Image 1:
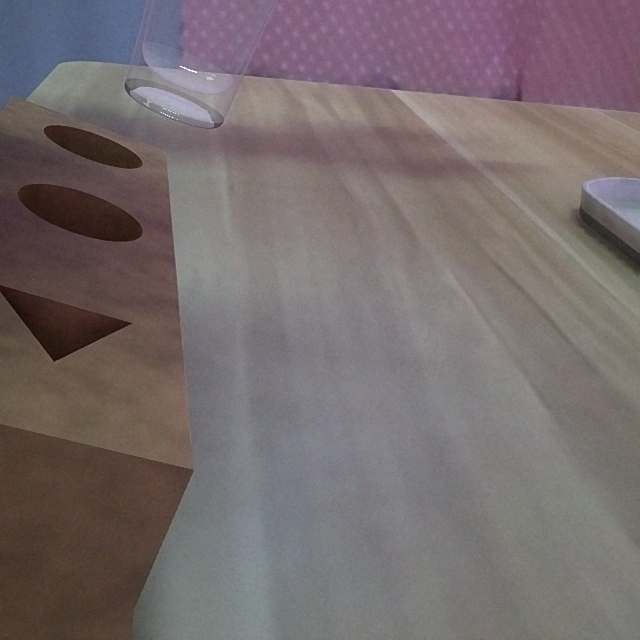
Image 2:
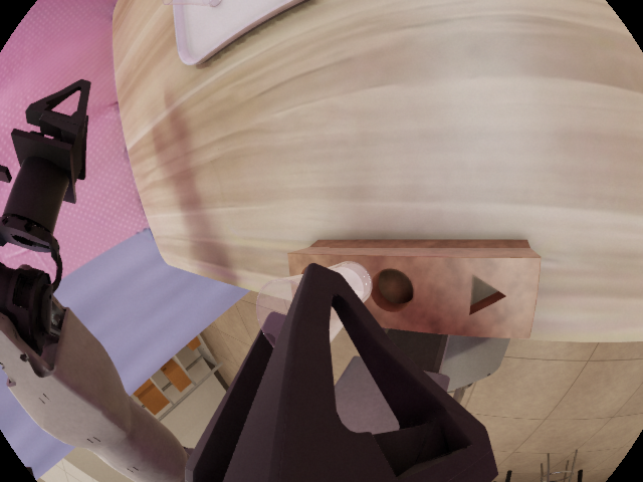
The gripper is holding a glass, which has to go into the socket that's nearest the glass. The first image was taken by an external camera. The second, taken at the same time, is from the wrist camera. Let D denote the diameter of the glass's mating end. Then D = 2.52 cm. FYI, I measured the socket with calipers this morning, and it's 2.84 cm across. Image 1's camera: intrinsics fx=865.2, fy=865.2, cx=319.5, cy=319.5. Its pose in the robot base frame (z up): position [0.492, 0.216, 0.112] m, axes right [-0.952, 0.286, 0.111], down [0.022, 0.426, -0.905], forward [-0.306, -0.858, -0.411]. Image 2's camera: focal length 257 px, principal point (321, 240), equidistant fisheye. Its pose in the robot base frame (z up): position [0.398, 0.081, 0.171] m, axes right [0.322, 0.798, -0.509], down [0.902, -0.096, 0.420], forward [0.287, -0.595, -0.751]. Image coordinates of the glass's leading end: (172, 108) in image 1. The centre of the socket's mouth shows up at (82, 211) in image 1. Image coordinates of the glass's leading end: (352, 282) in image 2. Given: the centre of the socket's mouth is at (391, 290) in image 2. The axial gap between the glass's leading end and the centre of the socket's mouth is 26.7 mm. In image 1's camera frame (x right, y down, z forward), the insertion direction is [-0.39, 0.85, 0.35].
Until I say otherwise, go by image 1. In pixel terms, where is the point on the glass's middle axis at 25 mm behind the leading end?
(209, 4)

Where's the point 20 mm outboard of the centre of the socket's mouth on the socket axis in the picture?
(109, 129)

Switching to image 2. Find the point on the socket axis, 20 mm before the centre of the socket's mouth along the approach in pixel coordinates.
(379, 302)

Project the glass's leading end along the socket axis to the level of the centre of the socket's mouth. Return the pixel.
(371, 270)

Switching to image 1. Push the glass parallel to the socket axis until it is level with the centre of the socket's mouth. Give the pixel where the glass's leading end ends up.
(136, 211)

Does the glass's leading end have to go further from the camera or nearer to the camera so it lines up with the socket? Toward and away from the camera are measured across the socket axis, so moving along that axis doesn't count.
nearer

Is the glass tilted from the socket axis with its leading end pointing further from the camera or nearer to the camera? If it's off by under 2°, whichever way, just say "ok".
ok

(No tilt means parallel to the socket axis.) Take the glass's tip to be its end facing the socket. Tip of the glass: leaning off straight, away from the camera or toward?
Away
